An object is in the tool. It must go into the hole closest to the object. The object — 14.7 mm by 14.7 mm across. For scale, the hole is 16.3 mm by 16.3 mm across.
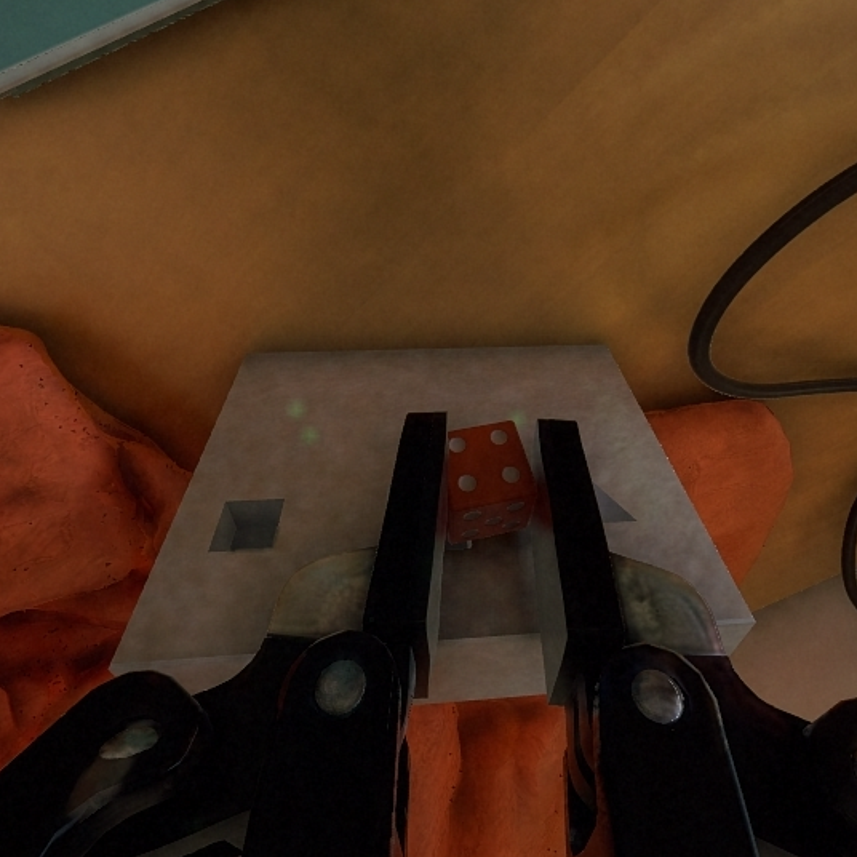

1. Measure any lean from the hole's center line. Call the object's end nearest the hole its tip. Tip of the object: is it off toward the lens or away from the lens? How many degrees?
Away from the lens, 13°
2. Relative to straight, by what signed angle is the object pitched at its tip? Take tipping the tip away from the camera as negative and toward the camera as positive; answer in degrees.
-13°
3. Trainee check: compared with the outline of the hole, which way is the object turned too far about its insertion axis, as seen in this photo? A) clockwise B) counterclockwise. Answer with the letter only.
B
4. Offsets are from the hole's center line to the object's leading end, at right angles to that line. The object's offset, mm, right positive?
10 mm
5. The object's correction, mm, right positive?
-10 mm
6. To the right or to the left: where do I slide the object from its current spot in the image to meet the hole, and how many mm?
To the left, 10 mm
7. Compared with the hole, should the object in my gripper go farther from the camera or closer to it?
It should go farther from the camera.
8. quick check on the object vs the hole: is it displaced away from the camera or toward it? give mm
toward the camera, 1 mm
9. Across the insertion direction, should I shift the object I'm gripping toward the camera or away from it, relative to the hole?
I should shift it away from the camera.
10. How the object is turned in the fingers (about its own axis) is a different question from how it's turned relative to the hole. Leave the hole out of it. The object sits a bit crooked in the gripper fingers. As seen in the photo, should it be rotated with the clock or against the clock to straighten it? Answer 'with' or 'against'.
with
